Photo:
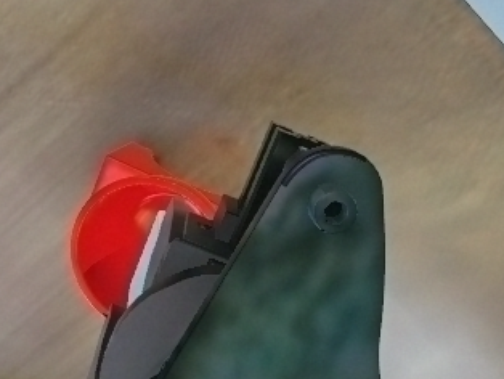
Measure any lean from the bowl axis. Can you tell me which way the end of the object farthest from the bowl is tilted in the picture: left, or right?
Right
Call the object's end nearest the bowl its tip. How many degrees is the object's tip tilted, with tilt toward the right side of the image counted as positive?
-15.7°
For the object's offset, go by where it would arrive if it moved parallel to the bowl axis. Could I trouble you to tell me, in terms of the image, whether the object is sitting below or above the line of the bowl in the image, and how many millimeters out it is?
Above, 3.1 mm
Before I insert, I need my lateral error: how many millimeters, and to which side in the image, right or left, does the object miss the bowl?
13.3 mm, right
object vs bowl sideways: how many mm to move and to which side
13.3 mm, left
